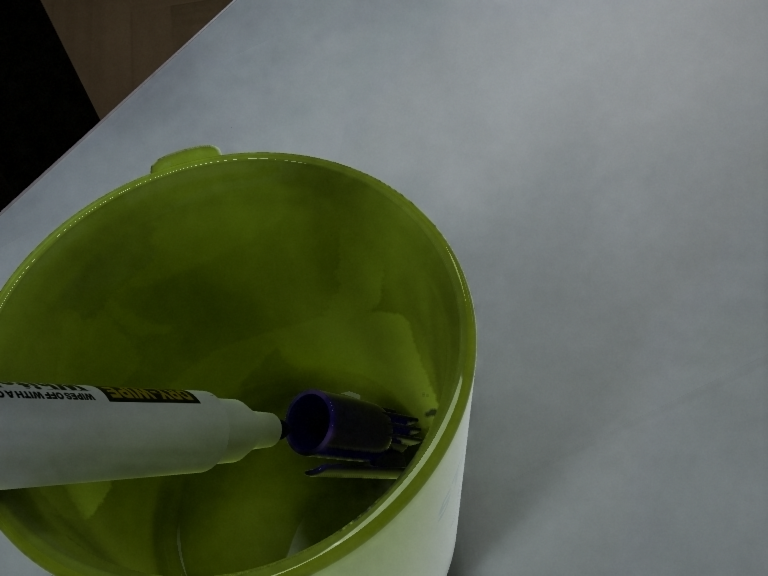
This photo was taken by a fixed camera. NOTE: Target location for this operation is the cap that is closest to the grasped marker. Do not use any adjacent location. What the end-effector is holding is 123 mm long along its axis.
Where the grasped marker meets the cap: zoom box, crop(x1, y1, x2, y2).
crop(140, 290, 360, 510)
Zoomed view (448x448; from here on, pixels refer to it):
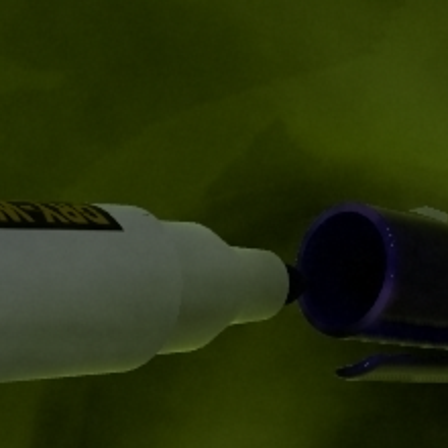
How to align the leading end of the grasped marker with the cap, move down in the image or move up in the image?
Up
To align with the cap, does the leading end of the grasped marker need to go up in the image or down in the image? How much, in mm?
Up, 2.3 mm
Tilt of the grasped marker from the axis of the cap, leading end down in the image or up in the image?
Up
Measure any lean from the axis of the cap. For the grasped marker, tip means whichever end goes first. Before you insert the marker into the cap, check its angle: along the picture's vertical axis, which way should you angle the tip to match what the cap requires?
Down
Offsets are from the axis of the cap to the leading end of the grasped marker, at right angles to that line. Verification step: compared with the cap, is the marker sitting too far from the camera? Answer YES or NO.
NO
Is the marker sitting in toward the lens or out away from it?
in
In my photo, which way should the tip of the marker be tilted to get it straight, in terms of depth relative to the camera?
Toward the camera
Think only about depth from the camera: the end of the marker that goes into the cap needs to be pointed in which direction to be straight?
Toward the camera
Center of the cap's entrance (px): (342, 268)
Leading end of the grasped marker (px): (304, 284)
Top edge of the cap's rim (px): (352, 211)
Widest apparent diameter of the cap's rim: 117 px
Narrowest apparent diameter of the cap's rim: 85 px
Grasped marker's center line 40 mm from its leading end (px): (23, 289)
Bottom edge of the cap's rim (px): (331, 327)
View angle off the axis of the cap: 42.4°
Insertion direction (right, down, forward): [0.58, 0.26, 0.77]
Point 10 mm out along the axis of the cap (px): (281, 258)
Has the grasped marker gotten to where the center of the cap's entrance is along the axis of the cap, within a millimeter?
No
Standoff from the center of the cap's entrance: 7.9 mm
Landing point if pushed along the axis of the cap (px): (352, 291)
